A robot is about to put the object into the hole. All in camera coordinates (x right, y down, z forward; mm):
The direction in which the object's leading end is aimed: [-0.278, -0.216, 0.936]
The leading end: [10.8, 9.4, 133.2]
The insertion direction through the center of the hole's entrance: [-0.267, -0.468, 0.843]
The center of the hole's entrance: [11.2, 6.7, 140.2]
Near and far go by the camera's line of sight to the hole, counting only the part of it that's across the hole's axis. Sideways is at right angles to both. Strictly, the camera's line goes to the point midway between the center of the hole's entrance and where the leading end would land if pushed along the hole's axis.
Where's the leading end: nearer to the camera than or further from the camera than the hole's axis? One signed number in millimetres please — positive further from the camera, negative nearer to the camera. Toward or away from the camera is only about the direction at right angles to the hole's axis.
-2
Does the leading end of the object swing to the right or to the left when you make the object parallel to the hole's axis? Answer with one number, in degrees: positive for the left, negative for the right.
-8.6
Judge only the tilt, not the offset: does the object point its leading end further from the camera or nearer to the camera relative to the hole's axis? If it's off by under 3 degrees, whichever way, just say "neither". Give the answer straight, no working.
Further
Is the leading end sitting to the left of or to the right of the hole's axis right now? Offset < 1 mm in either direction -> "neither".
Left
